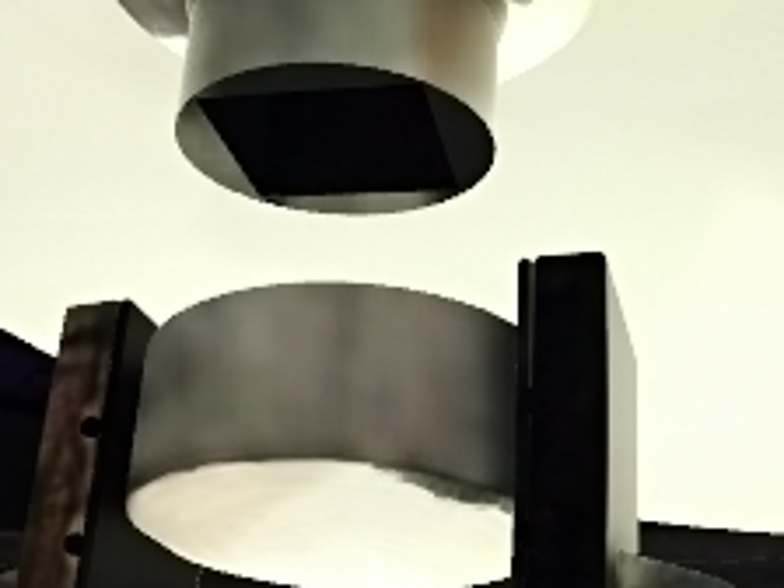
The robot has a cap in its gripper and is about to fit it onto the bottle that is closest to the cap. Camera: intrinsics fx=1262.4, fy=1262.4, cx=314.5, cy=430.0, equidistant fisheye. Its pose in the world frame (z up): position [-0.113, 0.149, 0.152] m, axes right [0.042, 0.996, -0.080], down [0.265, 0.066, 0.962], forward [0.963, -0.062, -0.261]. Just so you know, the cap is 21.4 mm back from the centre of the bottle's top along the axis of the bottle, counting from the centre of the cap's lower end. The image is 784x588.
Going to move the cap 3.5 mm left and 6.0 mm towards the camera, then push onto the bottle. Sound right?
No. Swing the cap's back end 6° away from the camera, pivoting on its leading end. Then make that move, and guide it straight on.

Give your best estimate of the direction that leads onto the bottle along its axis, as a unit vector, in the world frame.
[0.00, 0.00, -1.00]

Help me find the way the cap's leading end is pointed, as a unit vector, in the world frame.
[0.11, -0.01, -0.99]

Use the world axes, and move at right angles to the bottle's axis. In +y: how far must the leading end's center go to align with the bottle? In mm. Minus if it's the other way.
-3.2

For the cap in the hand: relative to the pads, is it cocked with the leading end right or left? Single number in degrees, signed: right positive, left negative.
0

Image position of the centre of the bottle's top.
(334, 147)

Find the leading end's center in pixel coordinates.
(352, 381)

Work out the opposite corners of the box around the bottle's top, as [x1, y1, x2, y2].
[175, 62, 494, 215]

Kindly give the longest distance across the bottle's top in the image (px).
321 px

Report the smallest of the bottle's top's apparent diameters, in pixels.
151 px

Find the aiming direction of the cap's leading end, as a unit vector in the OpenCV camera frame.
[0.08, -0.93, 0.37]

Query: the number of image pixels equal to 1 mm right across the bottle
10.5

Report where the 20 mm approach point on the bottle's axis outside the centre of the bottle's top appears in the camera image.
(317, 343)

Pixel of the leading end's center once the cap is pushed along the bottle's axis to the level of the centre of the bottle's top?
(367, 178)

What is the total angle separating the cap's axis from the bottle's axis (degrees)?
6°
